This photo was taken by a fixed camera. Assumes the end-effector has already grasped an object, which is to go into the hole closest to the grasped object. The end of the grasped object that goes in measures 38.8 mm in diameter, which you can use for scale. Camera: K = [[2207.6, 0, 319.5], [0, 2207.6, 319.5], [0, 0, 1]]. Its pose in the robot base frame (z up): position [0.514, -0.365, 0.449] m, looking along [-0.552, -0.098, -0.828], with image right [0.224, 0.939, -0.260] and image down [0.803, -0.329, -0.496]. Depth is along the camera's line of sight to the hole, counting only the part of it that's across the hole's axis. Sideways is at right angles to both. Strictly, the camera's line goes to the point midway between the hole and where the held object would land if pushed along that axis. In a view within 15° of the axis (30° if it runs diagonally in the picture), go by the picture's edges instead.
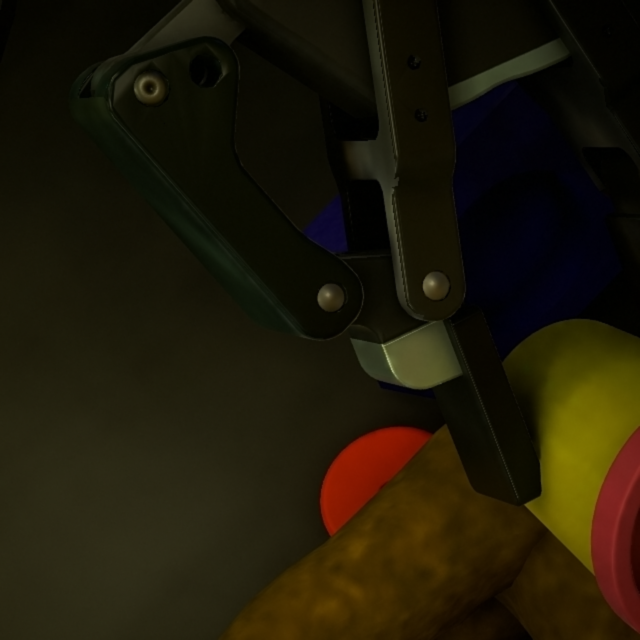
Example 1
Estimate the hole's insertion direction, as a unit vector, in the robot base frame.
[-0.89, -0.38, -0.26]

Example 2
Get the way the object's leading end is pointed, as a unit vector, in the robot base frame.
[-0.81, -0.38, -0.44]

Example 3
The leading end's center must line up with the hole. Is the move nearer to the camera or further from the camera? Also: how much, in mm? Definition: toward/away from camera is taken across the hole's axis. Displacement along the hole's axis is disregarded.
further, 19 mm

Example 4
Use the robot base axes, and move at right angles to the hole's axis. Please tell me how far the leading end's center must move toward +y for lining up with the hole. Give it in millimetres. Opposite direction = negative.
22

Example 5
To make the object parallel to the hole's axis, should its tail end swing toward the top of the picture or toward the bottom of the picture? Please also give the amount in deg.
down, 4°

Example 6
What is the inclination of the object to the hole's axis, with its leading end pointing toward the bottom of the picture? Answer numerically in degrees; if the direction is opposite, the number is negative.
4

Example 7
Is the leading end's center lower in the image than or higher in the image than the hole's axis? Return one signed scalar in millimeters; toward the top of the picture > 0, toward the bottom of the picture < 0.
-18

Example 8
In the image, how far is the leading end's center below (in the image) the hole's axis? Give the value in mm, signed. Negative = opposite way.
18

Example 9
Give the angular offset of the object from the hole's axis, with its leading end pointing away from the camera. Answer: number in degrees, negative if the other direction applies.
10

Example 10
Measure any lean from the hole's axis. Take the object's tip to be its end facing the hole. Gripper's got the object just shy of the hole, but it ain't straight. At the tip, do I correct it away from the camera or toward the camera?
Toward
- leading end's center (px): [561, 408]
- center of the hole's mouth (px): [515, 254]
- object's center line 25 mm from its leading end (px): [631, 454]
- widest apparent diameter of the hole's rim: 185 px
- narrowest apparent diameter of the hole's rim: 129 px
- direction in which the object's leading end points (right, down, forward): [-0.42, -0.31, 0.85]
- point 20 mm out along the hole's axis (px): [568, 295]

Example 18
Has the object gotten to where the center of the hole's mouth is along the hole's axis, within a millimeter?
no
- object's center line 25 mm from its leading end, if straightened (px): [638, 473]
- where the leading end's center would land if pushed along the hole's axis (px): [412, 281]
